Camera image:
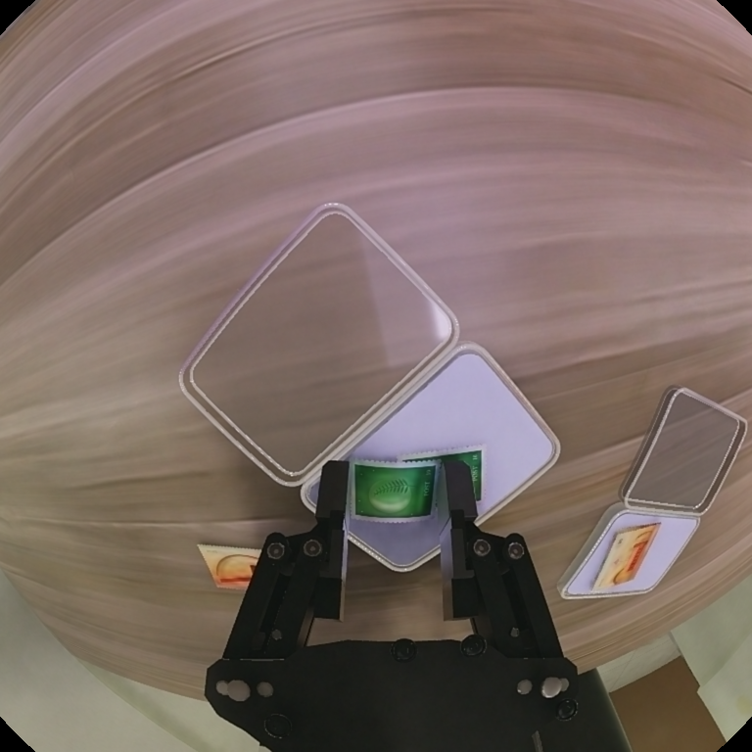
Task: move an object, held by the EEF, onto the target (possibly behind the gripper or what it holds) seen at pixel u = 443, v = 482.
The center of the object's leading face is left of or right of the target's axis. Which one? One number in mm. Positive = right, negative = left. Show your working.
Leading end at x=394, y=490, target at x=443, y=482
Gap along the axis ≈ 0.1 mm
Pushed straight on, it lands at x=394, y=490
Its miss has a component of 50.3 px left
Scale that way ≈ 2.96 px/mm
Offset = 50.3 / 2.96 = 17.0 mm
Answer: -17.0
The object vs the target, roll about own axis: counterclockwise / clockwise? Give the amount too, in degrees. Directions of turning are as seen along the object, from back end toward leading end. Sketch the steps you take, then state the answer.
Across its leading end, its midline runs from x=349, y=489 to x=437, y=490
Matched to the target, that would run from x=350, y=494 to x=438, y=485
So it's rolled about 8° clockwise
Answer: 8° clockwise
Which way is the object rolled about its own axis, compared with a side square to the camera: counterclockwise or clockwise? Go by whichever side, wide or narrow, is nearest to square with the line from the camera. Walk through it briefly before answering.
Across its leading end, its midline runs from x=349, y=489 to x=437, y=490
Square to the camera, that would run from x=350, y=492 to x=438, y=487
So it's rolled about 4° clockwise
Answer: clockwise
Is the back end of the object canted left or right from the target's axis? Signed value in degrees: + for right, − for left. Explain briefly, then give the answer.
Leading end at x=394, y=490
10 mm back along its center line: x=394, y=507
If it were straight, that would be at x=394, y=507
The difference has a component of 0.1 px right
At about 3.17 px/mm, that's 0.1 / 3.17 = 0.0 mm
Its back end leans asin(0.0 / 10) = 0° that way
Answer: 0
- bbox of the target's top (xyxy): [395, 443, 487, 515]
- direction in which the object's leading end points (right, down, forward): [0.02, -0.26, 0.97]
